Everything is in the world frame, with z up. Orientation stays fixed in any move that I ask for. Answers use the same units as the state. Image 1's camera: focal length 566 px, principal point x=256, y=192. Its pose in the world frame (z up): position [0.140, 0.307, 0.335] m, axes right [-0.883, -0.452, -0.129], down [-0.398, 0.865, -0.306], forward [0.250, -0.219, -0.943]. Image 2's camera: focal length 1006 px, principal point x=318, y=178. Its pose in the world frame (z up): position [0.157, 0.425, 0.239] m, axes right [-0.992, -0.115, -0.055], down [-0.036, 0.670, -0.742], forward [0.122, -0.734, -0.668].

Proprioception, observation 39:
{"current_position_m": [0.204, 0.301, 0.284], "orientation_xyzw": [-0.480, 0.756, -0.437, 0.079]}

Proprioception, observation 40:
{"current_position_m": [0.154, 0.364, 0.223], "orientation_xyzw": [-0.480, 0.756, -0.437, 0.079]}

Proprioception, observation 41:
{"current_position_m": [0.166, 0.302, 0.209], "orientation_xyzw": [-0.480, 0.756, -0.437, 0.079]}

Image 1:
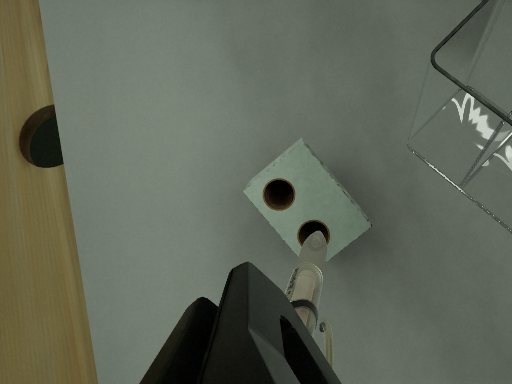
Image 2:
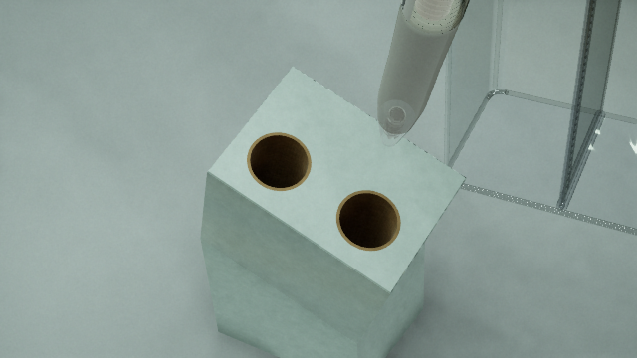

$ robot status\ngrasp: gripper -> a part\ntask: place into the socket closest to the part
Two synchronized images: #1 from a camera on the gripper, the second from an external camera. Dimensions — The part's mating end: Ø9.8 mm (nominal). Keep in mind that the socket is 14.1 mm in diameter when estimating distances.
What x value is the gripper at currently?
0.166 m
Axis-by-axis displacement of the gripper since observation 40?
[0.012, -0.062, -0.014]
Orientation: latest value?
[-0.480, 0.756, -0.437, 0.079]
